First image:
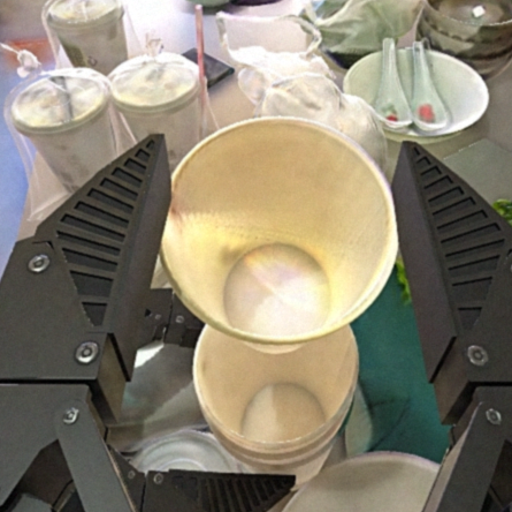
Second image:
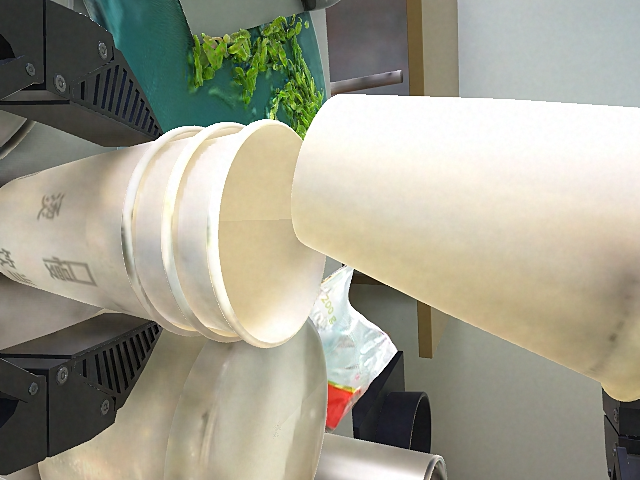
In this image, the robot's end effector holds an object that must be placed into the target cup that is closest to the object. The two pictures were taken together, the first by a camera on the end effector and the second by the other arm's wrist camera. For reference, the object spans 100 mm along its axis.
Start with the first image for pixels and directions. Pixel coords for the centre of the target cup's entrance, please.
(275, 355)
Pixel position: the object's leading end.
(276, 296)
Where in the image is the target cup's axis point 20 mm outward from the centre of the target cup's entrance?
(273, 335)
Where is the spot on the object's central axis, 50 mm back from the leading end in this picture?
(277, 264)
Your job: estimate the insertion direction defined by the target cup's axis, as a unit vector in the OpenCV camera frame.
[0.02, 0.74, 0.67]
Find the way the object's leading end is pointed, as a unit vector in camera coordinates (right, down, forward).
[-0.04, 0.53, 0.85]
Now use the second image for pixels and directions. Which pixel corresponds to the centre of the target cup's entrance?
(282, 234)
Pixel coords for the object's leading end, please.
(327, 172)
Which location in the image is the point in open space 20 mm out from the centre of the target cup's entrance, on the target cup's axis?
(334, 234)
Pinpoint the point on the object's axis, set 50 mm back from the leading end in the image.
(475, 209)
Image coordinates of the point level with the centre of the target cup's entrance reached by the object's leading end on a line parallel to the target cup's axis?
(284, 174)
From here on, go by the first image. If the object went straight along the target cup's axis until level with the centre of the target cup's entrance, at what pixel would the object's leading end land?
(277, 314)
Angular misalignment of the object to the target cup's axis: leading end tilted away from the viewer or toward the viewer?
away
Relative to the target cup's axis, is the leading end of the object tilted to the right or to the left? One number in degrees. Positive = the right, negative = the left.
-1
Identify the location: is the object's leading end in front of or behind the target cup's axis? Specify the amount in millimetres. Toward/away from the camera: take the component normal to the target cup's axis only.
behind, 21.1 mm
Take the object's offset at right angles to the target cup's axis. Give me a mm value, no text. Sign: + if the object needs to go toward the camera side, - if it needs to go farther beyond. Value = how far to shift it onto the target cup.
21.1
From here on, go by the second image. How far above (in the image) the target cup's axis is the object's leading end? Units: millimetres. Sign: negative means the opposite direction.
21.1
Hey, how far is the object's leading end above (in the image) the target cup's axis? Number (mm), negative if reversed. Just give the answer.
21.1
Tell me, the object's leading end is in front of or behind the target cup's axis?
behind
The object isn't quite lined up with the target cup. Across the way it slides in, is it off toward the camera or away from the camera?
away
